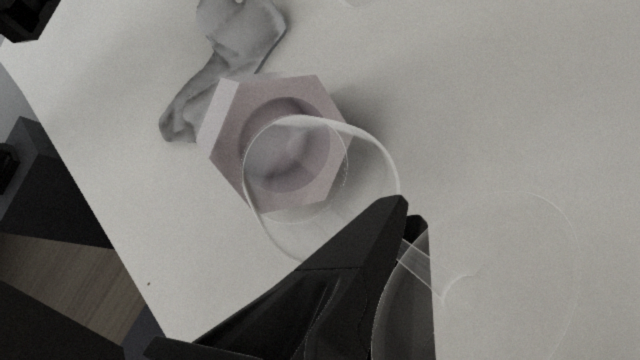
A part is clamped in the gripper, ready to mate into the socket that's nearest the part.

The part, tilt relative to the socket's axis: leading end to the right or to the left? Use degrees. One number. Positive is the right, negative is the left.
1
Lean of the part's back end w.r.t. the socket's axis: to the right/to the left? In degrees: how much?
Left, 1°
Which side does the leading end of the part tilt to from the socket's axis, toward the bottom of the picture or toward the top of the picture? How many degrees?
0°
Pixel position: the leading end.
(295, 169)
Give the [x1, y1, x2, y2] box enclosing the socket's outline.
[237, 96, 330, 192]
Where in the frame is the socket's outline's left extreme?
(237, 150)
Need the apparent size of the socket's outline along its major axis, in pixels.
97 px
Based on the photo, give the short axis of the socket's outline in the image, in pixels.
90 px
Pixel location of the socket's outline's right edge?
(330, 142)
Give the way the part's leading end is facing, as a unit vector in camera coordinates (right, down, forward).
[-0.37, -0.27, 0.89]
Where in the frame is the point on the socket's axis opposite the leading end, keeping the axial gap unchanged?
(322, 167)
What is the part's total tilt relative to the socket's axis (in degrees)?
1°
